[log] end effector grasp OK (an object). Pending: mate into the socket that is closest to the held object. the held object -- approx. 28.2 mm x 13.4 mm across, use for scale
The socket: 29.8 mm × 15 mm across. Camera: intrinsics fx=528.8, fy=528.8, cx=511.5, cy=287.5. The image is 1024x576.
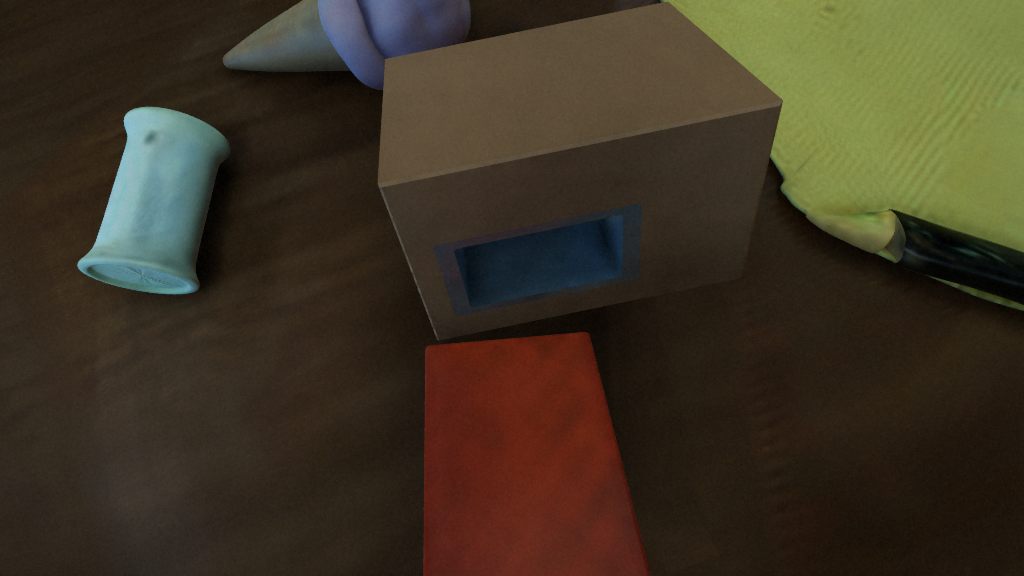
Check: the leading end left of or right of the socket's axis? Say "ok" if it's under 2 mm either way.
left
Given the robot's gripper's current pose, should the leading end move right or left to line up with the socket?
right
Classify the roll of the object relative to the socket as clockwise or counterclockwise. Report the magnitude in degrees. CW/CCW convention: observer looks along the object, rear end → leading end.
clockwise, 7°
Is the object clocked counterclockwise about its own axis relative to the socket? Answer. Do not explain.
no
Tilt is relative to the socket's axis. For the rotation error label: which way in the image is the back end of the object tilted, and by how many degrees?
Left, 3°
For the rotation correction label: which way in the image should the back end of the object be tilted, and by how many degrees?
Right, 3°
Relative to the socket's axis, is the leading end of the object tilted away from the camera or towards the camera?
towards
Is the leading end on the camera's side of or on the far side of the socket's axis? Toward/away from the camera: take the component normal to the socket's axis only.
far side
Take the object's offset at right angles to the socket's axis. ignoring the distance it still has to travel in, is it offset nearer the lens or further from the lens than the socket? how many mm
further from the lens, 10 mm
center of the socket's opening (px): [542, 263]
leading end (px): [508, 359]
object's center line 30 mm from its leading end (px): [529, 533]
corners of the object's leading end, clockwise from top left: [424, 344], [589, 330], [582, 373], [434, 387]
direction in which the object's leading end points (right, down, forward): [-0.10, -0.73, 0.68]
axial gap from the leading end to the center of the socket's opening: 1.2 cm
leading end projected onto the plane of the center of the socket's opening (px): [499, 312]
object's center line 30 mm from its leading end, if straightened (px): [538, 528]
